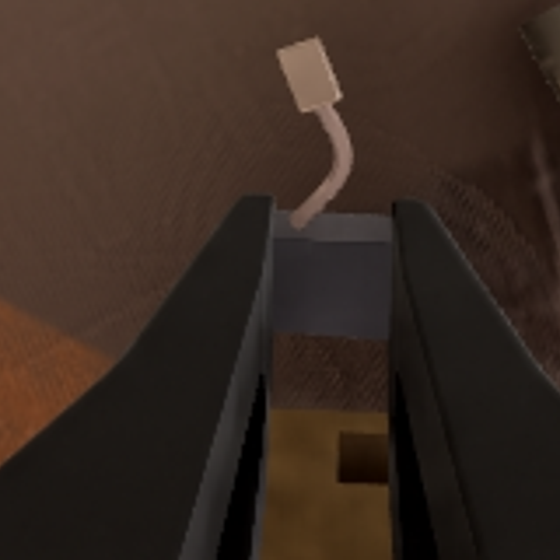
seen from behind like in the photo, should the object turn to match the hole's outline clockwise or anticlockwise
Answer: anticlockwise

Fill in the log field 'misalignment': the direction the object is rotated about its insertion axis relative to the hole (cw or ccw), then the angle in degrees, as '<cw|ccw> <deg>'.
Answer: cw 5

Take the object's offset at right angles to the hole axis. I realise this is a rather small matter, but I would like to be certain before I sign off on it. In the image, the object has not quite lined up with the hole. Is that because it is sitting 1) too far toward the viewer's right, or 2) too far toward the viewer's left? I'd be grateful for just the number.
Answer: 2

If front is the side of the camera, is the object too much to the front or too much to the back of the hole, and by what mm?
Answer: Too much to the front, 13 mm.

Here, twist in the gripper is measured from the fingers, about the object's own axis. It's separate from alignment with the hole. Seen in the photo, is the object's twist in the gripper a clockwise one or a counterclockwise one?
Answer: It's a clockwise twist.

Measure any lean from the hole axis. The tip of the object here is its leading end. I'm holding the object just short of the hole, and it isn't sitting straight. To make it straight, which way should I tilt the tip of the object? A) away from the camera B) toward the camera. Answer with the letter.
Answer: A

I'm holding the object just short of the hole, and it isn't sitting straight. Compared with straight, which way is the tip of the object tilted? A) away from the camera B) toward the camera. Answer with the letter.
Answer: B
